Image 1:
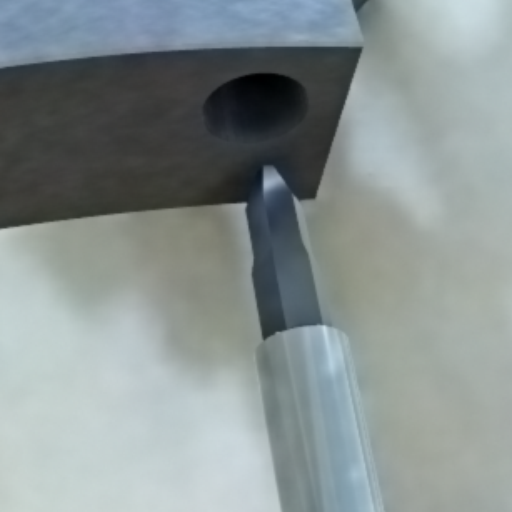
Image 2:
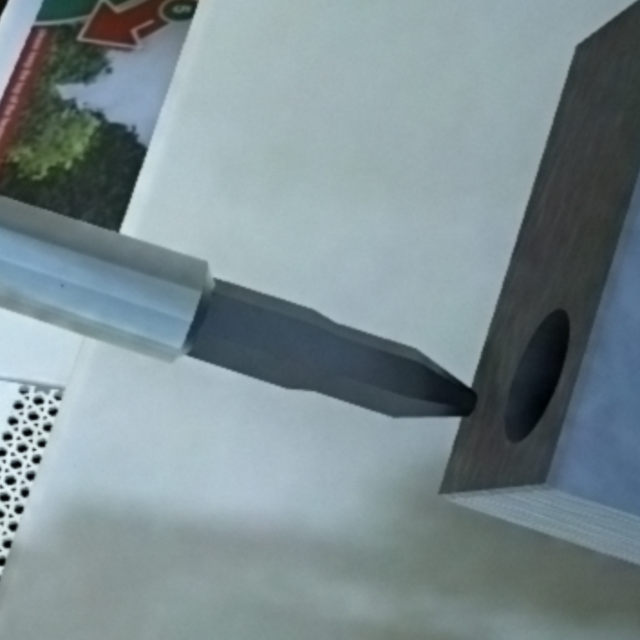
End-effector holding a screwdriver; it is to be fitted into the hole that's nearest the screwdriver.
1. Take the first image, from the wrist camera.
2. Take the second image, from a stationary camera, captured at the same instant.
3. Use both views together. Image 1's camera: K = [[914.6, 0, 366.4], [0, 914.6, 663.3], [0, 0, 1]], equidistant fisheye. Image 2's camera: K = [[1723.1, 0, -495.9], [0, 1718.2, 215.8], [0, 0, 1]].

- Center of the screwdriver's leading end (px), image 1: (266, 170)
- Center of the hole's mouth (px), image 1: (255, 109)
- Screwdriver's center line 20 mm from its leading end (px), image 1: (297, 333)
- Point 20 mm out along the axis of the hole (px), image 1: (288, 276)
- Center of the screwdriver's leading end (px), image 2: (472, 404)
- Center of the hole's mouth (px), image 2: (536, 376)
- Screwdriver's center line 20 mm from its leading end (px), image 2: (209, 319)
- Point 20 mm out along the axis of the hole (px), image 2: (254, 288)
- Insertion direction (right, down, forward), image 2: [0.91, 0.31, -0.27]
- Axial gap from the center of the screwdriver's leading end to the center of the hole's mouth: 1 mm
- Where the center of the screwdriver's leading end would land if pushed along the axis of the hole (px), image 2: (491, 410)
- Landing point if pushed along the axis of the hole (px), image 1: (265, 161)
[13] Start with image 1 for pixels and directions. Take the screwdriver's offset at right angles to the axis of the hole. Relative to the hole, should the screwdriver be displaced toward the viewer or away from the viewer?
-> Toward the viewer
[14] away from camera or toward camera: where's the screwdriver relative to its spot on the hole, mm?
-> away from camera, 8 mm
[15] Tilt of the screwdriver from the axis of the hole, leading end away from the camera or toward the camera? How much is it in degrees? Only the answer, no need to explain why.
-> Away, 0.3°
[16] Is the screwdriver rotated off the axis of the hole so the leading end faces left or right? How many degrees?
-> Right, 0.3°
